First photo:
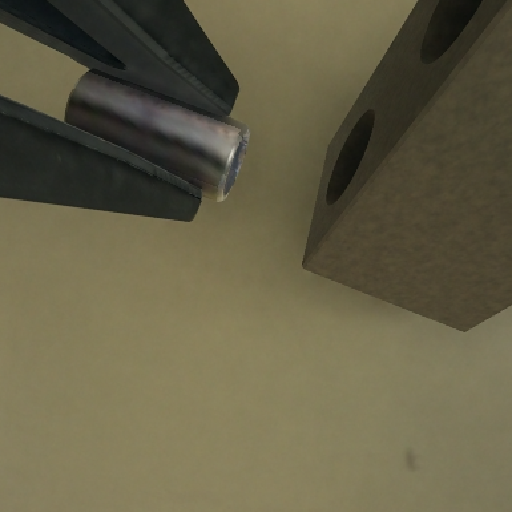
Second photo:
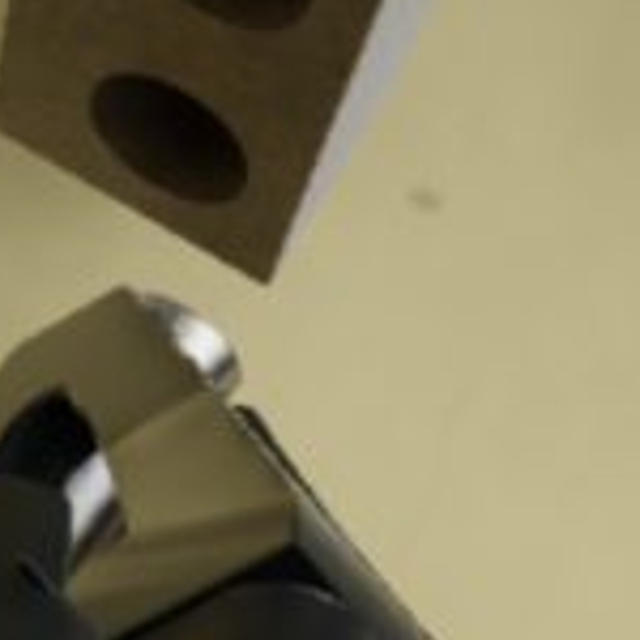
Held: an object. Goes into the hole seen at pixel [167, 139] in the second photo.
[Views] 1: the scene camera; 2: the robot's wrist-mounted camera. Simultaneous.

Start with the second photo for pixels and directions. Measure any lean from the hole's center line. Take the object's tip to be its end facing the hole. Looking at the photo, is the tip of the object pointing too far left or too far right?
It's pointing too far right.
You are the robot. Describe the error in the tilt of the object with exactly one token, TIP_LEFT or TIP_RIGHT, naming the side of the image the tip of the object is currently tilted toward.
TIP_RIGHT
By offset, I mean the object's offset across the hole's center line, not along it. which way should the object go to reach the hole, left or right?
left
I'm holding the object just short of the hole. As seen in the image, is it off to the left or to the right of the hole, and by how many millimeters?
To the right, 11.4 mm
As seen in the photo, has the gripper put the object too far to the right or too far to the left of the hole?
It has put it too far to the right.
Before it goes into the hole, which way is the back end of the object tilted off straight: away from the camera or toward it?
The back end is tilted 8° away from the camera.
